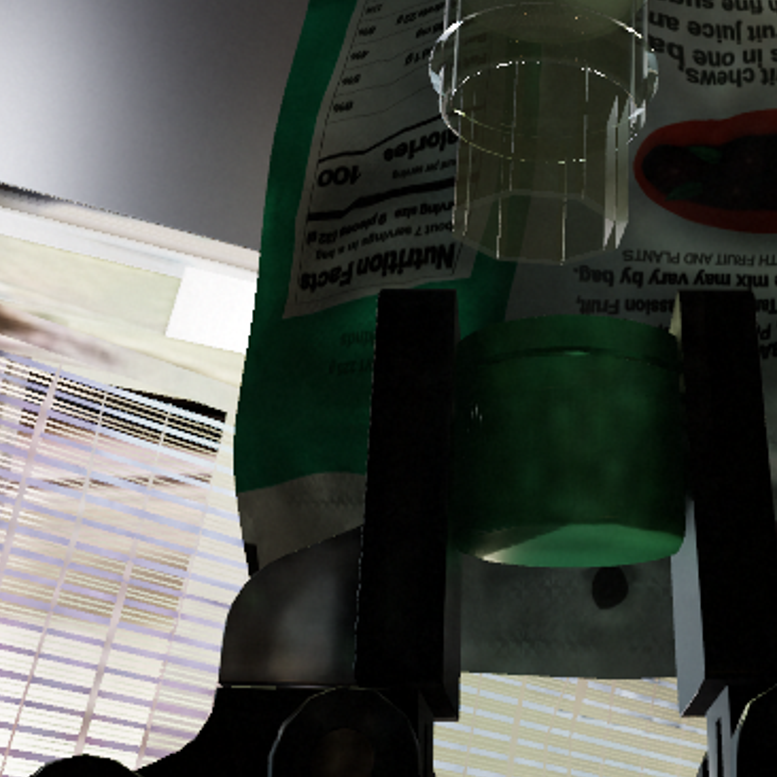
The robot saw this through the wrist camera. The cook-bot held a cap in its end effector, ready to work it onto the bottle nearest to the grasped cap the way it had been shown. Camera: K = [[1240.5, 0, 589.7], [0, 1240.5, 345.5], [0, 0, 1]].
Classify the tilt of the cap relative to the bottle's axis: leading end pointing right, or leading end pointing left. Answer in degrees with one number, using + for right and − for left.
-2
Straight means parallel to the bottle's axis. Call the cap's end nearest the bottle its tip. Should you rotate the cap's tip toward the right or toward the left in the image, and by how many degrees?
Toward the right, 2°
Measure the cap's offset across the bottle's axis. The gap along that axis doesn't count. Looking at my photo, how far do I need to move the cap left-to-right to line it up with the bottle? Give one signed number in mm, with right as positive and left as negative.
-4 mm
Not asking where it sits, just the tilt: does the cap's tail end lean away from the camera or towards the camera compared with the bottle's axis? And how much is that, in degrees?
0°
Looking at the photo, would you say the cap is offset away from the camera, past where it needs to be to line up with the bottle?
No
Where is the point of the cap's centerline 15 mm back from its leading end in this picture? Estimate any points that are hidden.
[571, 499]
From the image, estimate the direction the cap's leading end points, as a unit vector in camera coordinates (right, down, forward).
[0.00, -0.94, 0.35]
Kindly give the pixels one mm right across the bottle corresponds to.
9.0
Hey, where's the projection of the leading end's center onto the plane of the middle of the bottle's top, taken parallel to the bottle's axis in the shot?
[575, 210]
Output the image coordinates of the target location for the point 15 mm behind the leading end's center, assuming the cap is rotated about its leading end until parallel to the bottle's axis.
[567, 500]
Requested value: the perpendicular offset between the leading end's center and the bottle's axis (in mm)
7 mm
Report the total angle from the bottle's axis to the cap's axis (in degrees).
2°
